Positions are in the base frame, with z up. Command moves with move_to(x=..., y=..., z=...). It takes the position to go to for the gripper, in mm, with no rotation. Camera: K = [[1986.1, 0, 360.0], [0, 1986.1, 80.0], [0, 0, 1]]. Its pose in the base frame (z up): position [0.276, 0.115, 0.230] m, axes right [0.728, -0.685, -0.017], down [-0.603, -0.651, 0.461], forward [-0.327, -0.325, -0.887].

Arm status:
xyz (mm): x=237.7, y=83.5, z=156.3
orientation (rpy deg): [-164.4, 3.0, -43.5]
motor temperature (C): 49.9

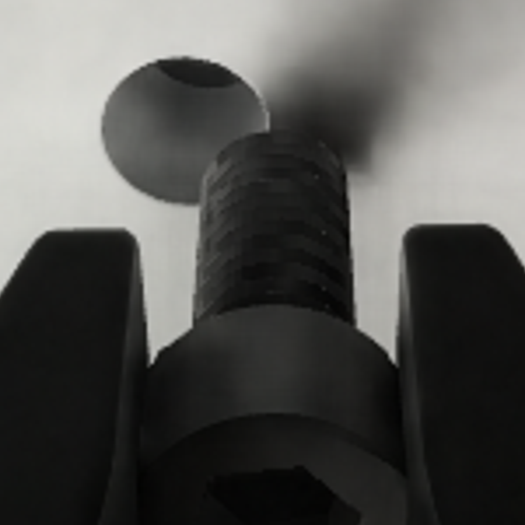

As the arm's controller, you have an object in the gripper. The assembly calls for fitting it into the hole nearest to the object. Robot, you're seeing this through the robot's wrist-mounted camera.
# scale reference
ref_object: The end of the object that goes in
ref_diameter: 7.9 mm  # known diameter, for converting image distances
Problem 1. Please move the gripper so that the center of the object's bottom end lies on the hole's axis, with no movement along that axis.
move_to(x=235.5, y=88.4, z=156.3)

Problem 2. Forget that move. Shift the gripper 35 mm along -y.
move_to(x=237.7, y=48.5, z=156.3)
